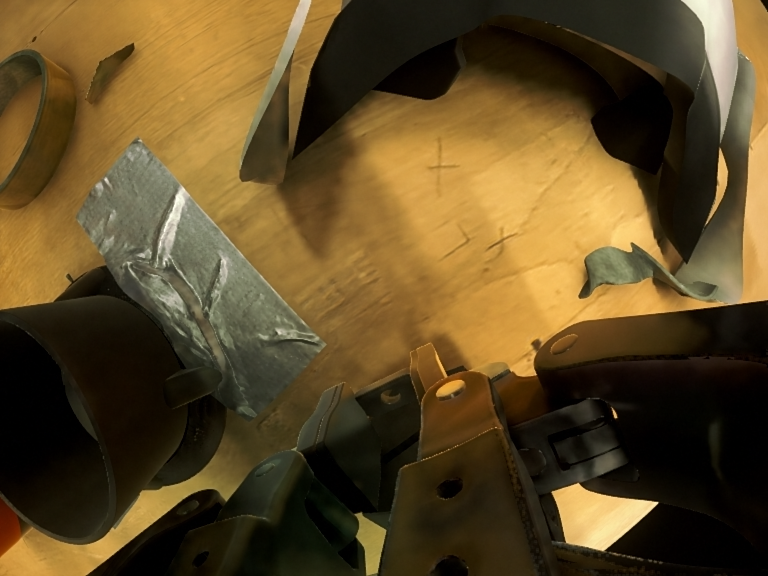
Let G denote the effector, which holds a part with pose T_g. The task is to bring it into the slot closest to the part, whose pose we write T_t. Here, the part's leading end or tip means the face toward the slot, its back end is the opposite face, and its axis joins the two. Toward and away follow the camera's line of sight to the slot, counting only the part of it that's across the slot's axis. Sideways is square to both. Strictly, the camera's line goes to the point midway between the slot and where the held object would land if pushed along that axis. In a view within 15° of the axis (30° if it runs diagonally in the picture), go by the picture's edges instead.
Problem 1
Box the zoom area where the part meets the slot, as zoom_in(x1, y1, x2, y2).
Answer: zoom_in(330, 320, 480, 470)
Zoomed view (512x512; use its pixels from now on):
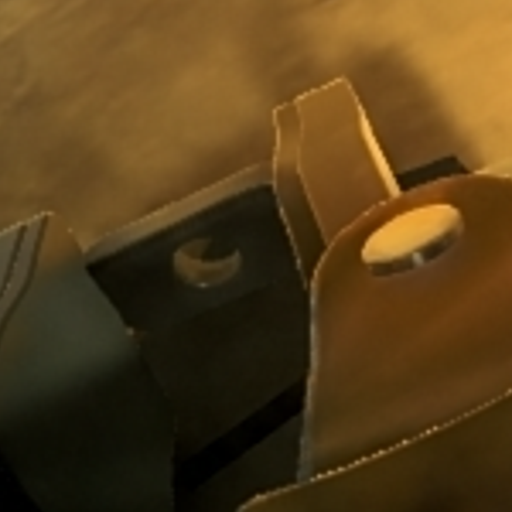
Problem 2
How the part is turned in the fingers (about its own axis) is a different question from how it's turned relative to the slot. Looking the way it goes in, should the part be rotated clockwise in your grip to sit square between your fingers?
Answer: No
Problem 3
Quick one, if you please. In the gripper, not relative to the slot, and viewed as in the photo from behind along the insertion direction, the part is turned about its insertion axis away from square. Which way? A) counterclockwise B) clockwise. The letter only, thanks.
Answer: B
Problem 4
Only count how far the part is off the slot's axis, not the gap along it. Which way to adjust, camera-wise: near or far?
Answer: Near.
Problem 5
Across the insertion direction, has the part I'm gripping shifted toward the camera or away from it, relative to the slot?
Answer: It has shifted away from the camera.
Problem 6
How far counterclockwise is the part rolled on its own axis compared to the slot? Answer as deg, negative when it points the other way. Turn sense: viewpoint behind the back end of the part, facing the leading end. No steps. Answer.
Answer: -21.9
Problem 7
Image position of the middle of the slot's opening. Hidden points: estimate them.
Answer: (294, 399)
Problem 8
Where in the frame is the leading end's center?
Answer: (243, 285)
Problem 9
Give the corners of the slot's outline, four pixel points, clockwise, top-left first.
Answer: (178, 466), (398, 303), (414, 326), (188, 492)
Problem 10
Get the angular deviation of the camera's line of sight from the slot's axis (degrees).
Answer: 48.3 deg
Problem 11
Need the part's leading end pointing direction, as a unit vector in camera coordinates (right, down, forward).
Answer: [0.59, 0.73, 0.34]
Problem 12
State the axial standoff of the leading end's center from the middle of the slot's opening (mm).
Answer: 10 mm
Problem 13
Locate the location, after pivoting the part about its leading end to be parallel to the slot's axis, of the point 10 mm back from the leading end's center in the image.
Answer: (173, 214)
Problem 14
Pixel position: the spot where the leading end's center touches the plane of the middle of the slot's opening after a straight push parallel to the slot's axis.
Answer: (305, 348)
